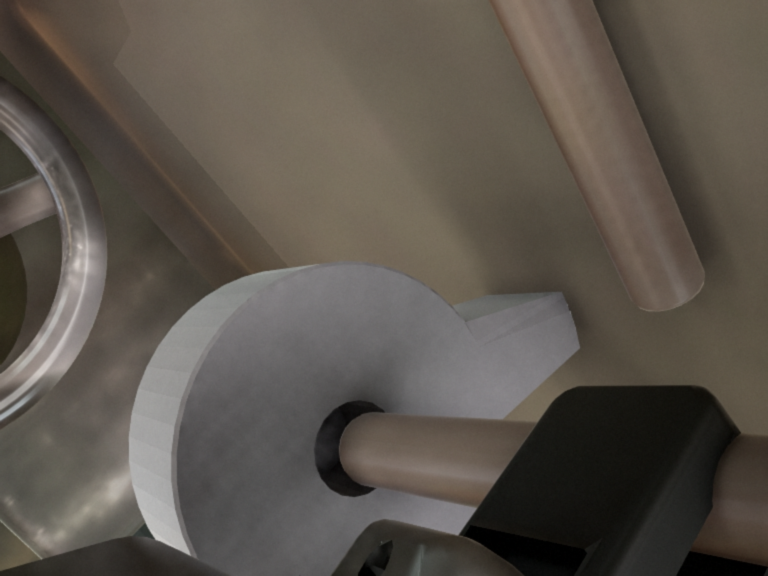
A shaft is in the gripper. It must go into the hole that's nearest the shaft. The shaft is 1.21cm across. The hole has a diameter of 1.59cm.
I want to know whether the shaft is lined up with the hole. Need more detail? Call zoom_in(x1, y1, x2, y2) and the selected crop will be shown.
zoom_in(270, 286, 560, 576)
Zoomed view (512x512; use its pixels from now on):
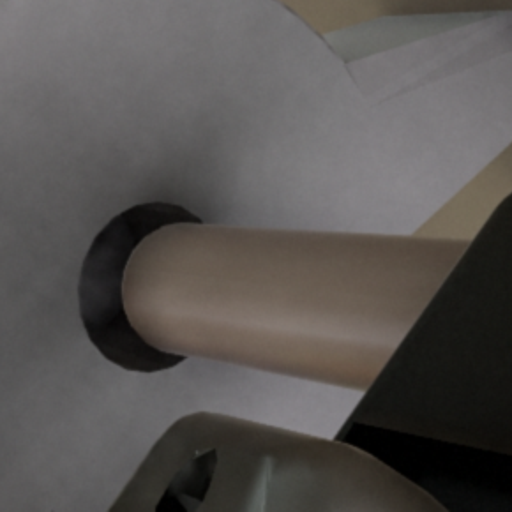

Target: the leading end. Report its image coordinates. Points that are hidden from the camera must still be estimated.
(173, 287)

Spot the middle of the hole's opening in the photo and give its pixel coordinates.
(153, 286)

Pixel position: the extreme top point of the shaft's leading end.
(186, 223)

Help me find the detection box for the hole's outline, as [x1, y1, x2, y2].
[78, 202, 224, 372]

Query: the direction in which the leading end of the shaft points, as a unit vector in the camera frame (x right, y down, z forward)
[-0.53, 0.10, 0.84]

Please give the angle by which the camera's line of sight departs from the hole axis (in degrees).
31°

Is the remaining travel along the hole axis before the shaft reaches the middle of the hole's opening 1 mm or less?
yes

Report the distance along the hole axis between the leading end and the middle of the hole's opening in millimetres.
0.3 mm

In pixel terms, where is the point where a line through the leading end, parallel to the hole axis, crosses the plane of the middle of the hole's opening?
(171, 286)

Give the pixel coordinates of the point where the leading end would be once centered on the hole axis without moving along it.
(155, 287)

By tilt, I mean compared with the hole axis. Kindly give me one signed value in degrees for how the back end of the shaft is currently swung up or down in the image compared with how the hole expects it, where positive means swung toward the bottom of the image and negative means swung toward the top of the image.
-3°

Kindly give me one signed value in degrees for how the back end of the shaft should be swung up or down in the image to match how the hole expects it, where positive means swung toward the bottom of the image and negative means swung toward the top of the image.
+3°

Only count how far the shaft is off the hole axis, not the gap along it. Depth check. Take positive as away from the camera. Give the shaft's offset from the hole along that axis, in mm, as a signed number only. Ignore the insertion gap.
+1.9

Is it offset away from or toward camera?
Away
